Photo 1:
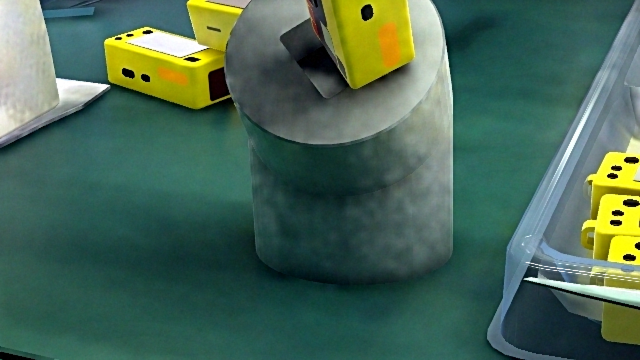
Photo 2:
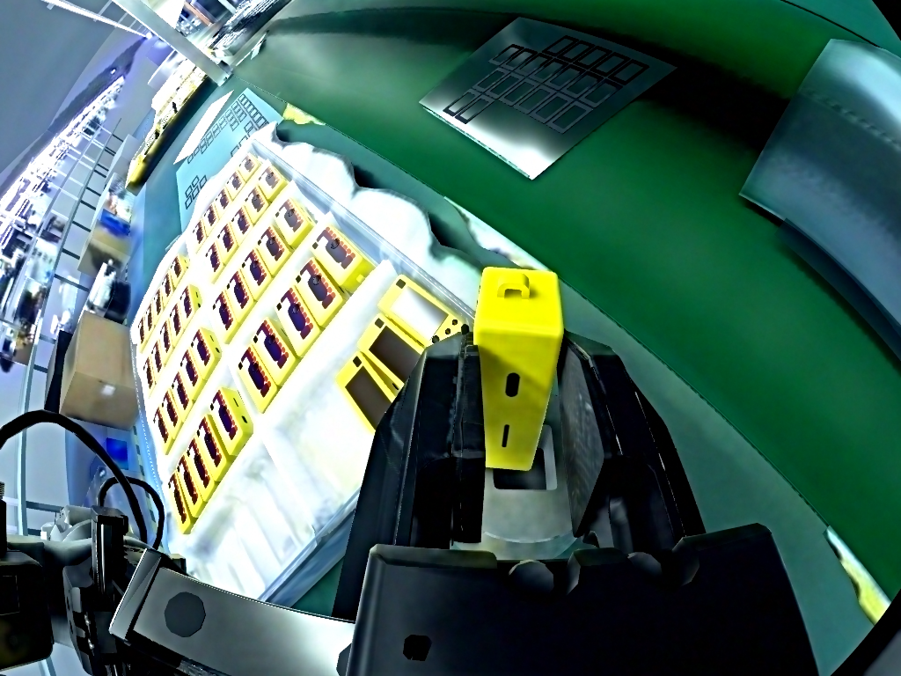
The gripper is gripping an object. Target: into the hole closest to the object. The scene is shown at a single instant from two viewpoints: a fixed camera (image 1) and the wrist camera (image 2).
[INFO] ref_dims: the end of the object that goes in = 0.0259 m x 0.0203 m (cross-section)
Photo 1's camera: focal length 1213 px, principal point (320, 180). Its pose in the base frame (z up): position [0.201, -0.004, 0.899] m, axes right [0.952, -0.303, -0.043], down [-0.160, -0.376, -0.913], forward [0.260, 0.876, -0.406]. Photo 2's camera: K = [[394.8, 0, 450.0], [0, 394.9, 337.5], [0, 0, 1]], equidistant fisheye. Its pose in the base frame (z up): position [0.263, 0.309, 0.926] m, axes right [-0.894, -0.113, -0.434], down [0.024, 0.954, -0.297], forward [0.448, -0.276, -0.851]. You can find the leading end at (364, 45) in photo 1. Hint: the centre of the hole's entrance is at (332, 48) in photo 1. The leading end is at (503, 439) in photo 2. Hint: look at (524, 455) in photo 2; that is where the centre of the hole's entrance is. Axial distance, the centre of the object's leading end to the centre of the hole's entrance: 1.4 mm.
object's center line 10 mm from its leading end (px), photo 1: (359, 24)
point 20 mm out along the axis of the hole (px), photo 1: (321, 7)
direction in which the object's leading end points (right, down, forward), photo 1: [0.15, 0.48, 0.87]
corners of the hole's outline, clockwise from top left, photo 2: (493, 423), (550, 424), (557, 489), (492, 488)
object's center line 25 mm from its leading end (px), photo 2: (509, 392)
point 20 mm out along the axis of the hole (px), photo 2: (533, 420)
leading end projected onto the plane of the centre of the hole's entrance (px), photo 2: (502, 441)
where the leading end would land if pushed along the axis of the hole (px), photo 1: (364, 48)
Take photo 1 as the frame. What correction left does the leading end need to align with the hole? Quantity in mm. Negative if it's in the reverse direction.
8.7
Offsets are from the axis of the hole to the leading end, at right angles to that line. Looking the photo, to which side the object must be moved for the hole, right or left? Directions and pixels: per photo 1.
Left
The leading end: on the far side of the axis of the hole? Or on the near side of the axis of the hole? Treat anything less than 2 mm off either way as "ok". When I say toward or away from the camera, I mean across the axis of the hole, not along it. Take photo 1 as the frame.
near side
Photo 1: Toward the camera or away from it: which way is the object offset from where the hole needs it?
Toward
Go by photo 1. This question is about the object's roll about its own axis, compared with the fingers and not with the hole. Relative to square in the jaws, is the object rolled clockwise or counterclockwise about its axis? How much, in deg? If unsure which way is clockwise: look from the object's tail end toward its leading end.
5° clockwise
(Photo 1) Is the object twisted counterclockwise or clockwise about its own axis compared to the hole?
clockwise
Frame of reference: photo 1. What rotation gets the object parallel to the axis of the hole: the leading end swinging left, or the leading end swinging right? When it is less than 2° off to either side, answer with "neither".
neither
